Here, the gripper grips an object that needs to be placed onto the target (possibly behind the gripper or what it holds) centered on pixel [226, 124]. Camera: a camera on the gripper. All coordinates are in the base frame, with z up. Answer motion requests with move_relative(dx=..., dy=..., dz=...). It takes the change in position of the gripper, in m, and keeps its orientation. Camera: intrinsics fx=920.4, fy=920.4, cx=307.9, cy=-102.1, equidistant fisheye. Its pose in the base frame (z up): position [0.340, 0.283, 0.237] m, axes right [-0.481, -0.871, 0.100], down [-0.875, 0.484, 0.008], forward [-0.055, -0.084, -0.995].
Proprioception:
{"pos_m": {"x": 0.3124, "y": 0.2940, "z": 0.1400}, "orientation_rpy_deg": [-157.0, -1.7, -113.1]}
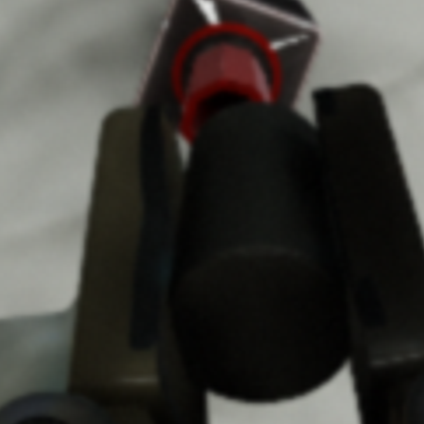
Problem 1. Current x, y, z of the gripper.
{"x": 0.3124, "y": 0.2940, "z": 0.1400}
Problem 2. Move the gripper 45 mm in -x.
move_relative(dx=-0.0450, dy=0.0000, dz=0.0000)
